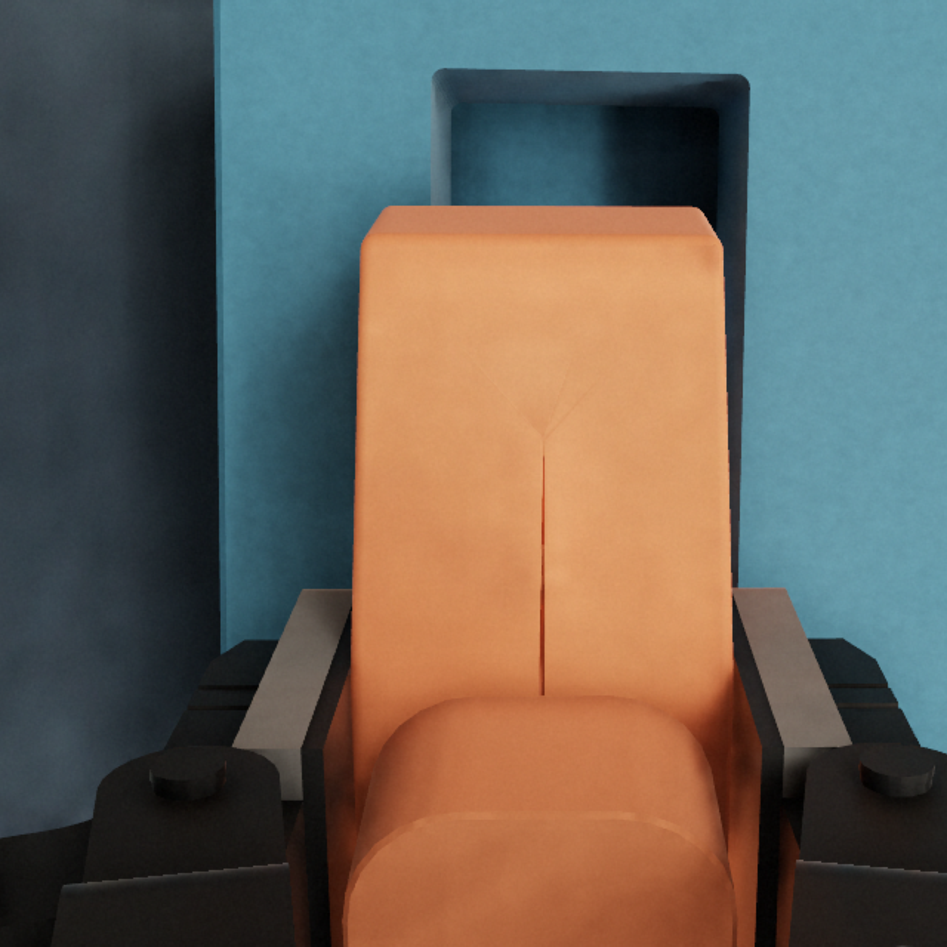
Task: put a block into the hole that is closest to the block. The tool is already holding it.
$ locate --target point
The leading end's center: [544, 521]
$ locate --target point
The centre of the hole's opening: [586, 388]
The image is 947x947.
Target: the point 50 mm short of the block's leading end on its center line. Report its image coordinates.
[538, 743]

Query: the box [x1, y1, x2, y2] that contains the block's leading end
[379, 204, 705, 804]

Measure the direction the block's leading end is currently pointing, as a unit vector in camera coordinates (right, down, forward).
[-0.01, -0.29, 0.96]

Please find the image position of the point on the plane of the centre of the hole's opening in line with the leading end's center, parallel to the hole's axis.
[544, 509]

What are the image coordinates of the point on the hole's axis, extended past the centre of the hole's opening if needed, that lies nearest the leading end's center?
[588, 393]

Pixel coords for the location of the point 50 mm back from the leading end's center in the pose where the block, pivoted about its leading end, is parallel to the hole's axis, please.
[539, 620]

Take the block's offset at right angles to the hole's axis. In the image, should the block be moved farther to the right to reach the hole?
Yes

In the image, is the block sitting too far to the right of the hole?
No

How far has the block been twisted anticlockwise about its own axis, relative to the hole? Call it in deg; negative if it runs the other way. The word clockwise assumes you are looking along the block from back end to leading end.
0.7

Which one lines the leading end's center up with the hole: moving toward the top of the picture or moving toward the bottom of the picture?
up

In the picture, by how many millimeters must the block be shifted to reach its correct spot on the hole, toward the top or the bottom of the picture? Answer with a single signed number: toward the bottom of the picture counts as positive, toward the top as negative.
-13 mm

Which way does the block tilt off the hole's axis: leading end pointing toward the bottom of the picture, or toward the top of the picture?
up

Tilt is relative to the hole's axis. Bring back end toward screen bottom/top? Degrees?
Toward screen top, 10.7°
